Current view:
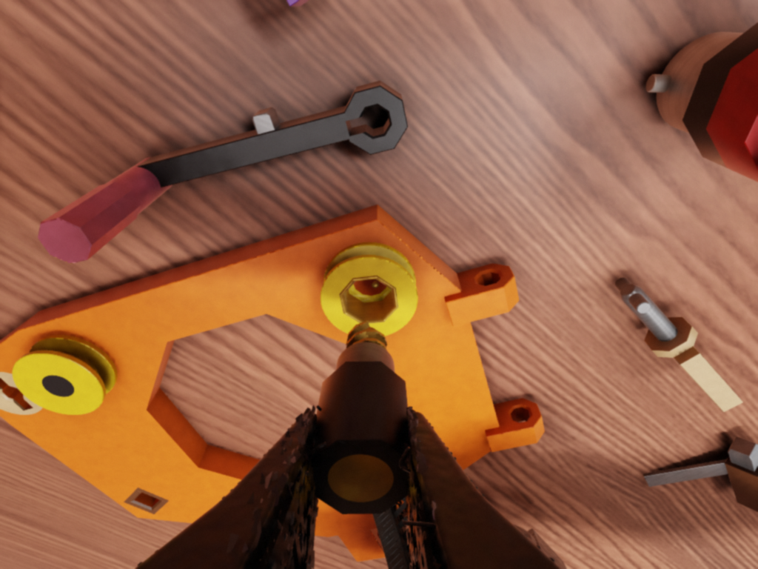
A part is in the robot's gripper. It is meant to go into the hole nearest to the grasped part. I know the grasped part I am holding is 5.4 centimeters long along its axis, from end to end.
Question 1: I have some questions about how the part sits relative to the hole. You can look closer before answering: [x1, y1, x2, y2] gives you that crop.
[220, 200, 450, 430]
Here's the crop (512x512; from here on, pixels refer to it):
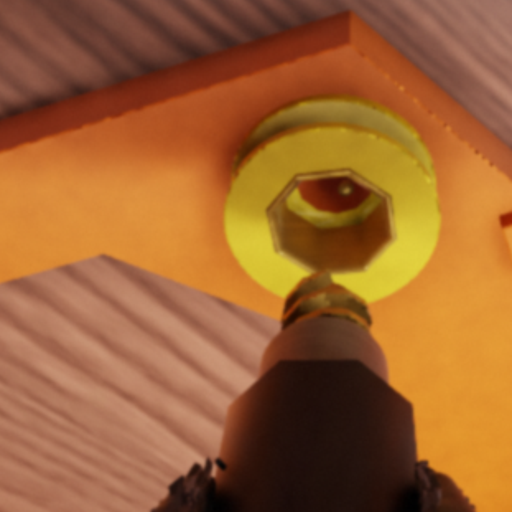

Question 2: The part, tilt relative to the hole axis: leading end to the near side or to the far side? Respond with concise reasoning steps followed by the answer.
If it were straight, the part would be seen about 39° from end-on
It's seen about 31° from end-on
Its rear end leans 39 - 31 = 8° to the near side, so its leading end points to the far side
Answer: far side

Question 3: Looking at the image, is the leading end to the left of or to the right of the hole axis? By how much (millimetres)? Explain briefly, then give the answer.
Leading end at [327, 305], hole at [331, 225]
Gap along the axis ≈ 19.2 mm
Pushed straight in, it lands at [330, 227]
Its miss has a component of 1.6 px left
Scale that way ≈ 6.4 px/mm
Offset = 1.6 / 6.4 = 0.2 mm
Answer: left, 0.2 mm

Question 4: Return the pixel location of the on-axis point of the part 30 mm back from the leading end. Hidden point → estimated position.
[320, 447]

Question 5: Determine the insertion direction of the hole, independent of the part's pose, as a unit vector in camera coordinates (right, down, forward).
[0.00, -0.53, 0.85]

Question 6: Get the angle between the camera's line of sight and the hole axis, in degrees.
35 deg
